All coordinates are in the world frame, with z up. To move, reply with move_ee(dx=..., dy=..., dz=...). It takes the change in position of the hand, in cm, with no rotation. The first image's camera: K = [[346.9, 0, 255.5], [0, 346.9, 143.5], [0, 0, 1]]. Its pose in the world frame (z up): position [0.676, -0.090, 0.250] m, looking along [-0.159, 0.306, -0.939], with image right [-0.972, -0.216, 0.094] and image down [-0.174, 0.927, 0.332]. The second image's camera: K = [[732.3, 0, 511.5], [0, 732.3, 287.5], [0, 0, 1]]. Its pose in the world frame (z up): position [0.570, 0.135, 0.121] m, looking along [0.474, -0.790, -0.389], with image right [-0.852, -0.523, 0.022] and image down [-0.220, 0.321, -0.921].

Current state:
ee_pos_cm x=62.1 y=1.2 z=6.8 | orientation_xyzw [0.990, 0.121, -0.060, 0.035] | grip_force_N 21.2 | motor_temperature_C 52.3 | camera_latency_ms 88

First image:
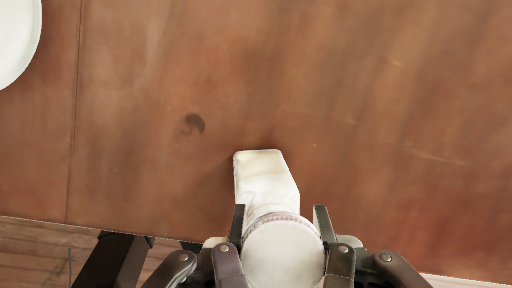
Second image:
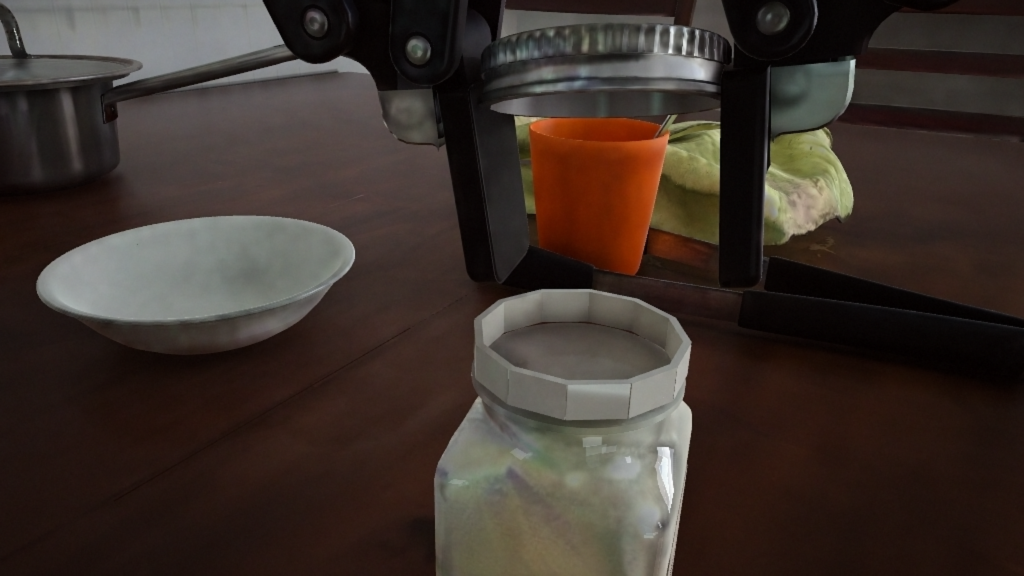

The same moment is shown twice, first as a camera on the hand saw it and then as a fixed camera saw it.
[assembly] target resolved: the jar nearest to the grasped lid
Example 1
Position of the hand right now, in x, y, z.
x=62.1 y=1.2 z=6.8

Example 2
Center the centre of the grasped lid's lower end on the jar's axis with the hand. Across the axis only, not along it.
move_ee(dx=-0.5, dy=1.4, dz=0.0)

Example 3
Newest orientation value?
[0.990, 0.121, -0.060, 0.035]

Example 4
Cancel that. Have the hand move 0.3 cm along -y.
move_ee(dx=0.0, dy=-0.3, dz=0.0)
